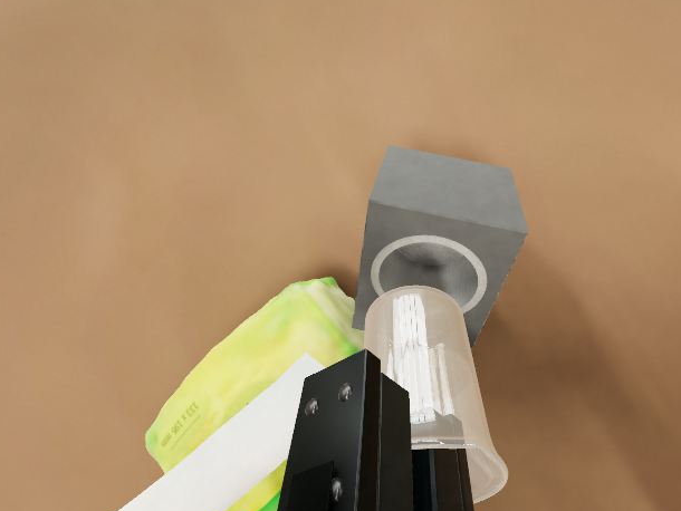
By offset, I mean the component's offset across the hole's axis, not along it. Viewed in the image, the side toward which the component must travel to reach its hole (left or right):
Right

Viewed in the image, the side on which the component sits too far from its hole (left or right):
Left

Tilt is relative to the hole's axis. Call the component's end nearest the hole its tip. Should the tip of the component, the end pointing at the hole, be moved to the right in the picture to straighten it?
Yes

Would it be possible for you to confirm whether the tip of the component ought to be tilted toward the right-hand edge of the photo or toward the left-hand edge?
It ought to be tilted toward the right-hand edge.

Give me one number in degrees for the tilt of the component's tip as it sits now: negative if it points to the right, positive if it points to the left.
+9°
